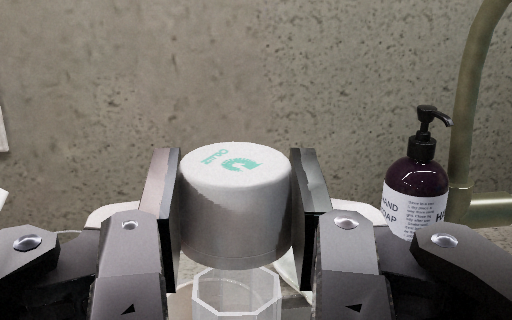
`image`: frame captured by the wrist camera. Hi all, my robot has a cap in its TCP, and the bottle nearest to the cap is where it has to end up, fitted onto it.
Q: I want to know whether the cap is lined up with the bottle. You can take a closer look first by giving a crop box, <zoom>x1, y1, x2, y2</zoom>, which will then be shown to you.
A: <zoom>120, 50, 390, 320</zoom>
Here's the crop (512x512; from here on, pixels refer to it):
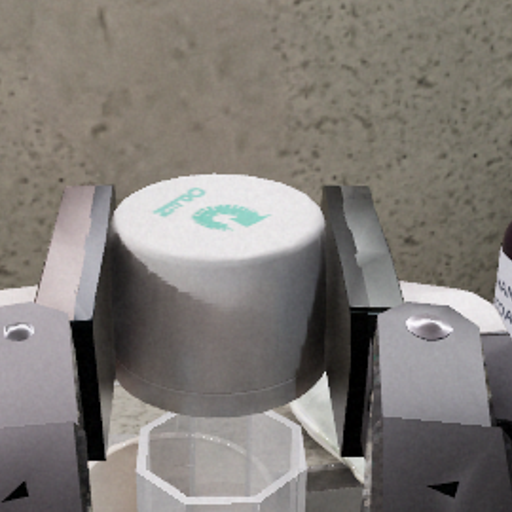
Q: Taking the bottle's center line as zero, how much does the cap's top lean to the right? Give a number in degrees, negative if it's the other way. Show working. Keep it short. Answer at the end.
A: Lower end at (218, 353)
20 mm back along its center line: (218, 232)
If it were straight, that would be at (218, 232)
The difference has a component of 0.2 px to the left
At about 7.11 px/mm, that's 0.2 / 7.11 = 0.0 mm
Its top leans asin(0.0 / 20) = 0° that way
=> 0
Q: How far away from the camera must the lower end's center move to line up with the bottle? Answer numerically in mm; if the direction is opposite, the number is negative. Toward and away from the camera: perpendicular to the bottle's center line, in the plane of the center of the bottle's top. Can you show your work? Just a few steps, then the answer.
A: Lower end at (218, 353), bottle at (221, 448)
Gap along the axis ≈ 15.4 mm
Pushed straight on, it lands at (219, 438)
Its miss has a component of 10.0 px further from the camera
Scale that way ≈ 4.01 px/mm
Offset = 10.0 / 4.01 = 2.5 mm
=> -2.5
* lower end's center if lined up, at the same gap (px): (221, 362)
